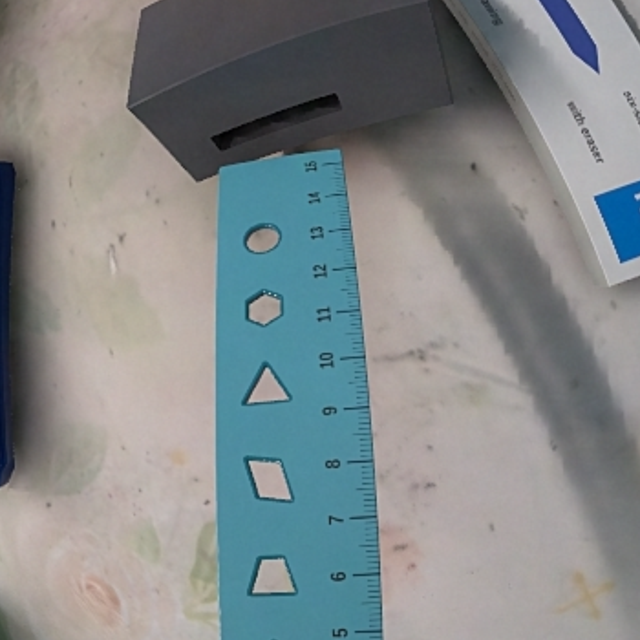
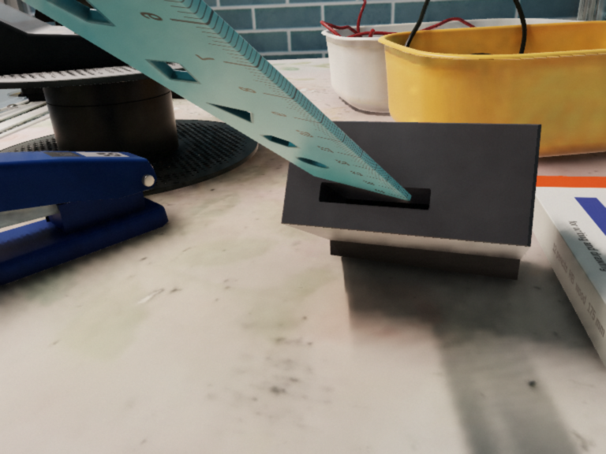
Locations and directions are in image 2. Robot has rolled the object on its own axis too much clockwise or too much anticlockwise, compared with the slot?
clockwise
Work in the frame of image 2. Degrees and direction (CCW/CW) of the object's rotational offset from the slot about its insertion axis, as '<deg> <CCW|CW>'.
11 CW
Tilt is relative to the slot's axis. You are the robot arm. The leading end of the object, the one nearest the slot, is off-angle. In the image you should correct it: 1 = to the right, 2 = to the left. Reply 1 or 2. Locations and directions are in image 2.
2
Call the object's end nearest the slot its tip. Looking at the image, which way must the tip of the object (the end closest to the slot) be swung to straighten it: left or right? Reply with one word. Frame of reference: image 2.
left
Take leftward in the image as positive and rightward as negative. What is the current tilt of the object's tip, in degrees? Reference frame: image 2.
-3°
